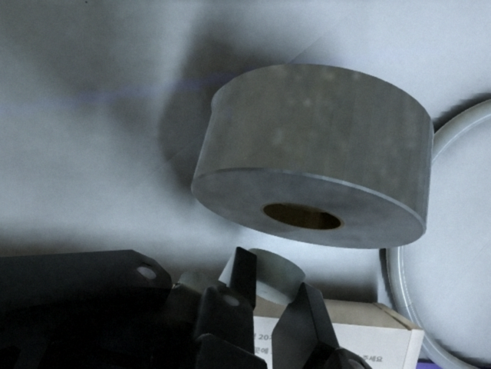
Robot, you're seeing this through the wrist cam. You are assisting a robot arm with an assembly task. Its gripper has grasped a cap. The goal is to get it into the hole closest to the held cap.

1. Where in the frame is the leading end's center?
(275, 264)
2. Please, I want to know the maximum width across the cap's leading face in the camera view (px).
64 px
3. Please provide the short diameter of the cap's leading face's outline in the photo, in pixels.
19 px
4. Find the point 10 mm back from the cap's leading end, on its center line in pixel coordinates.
(264, 291)
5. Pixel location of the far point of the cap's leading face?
(273, 273)
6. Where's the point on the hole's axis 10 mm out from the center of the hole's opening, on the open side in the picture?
(295, 248)
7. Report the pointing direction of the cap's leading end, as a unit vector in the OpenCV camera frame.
[0.42, -0.80, 0.43]
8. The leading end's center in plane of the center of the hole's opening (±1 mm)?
no
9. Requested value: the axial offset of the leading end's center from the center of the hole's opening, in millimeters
13.8 mm
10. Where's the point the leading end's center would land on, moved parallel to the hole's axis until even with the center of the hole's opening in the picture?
(283, 226)
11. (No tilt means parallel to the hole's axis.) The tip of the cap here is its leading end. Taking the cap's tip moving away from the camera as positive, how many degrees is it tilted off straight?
9°
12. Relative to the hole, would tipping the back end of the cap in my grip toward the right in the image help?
Yes
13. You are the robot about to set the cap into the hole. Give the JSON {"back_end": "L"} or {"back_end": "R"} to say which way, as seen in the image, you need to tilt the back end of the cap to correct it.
{"back_end": "R"}
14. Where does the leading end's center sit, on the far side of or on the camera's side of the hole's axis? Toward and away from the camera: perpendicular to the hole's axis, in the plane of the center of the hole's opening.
far side
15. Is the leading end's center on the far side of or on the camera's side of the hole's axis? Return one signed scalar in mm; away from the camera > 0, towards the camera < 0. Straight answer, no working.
15.6
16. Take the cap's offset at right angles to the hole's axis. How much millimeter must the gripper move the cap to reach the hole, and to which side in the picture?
5.2 mm to the right
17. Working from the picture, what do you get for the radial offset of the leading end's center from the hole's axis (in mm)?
16.4 mm
